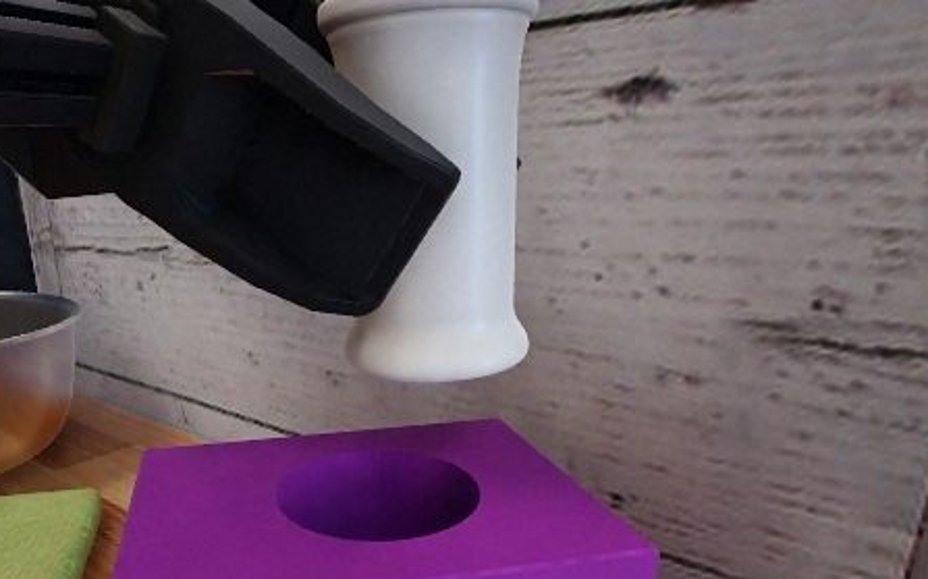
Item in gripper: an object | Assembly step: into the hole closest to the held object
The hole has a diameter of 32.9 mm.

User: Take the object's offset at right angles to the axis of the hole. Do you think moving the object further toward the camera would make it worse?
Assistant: No
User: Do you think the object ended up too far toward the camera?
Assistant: No
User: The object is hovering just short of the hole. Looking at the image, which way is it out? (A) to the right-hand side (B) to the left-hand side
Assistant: A
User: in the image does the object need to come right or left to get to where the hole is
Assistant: left
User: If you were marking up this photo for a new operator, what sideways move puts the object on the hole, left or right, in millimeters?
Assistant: Left, 9.1 mm
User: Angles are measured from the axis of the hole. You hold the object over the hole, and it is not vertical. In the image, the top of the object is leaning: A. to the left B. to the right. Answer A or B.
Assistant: A
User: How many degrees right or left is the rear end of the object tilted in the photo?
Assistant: 3° left.
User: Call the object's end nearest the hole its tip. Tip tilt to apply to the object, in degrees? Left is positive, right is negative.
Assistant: +3°
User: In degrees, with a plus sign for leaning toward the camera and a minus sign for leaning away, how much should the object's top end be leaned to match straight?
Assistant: -2°
